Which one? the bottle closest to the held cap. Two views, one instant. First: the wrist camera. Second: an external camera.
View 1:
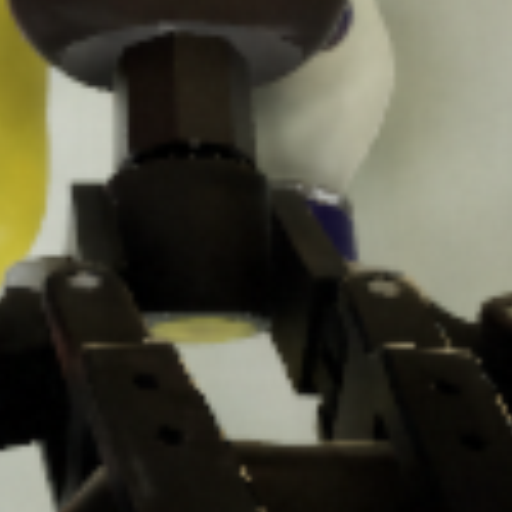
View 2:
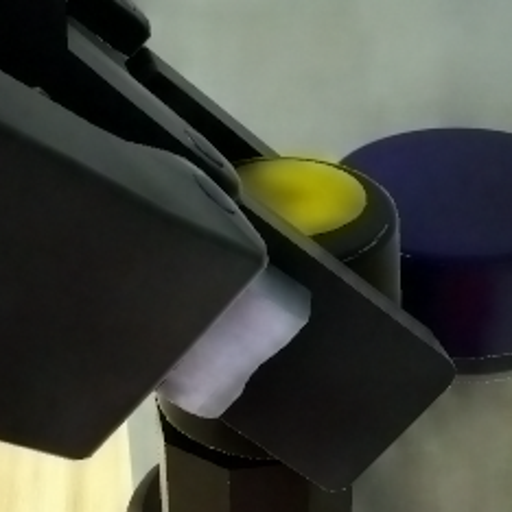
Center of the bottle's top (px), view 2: (253, 408)
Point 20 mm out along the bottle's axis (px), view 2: (250, 276)
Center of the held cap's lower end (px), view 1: (184, 189)
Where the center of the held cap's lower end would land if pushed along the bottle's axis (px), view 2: (278, 402)
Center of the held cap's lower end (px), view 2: (278, 387)
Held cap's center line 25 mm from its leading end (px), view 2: (280, 216)
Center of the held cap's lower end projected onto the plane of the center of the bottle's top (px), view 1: (183, 177)
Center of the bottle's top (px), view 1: (185, 170)

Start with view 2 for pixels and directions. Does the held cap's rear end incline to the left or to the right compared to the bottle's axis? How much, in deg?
Right, 1°
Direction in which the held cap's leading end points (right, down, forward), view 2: [0.02, 0.77, 0.63]

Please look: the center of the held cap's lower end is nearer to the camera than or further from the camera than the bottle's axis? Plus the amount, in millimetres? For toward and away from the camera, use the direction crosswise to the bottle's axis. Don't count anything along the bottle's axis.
Further, 1 mm

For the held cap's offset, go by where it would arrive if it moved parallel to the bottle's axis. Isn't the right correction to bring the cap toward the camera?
Yes
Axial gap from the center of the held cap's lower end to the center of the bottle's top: 2 mm
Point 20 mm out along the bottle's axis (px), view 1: (191, 274)
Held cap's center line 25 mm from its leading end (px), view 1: (191, 322)

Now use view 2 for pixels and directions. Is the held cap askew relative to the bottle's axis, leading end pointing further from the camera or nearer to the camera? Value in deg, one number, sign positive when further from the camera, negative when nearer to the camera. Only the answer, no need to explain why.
0
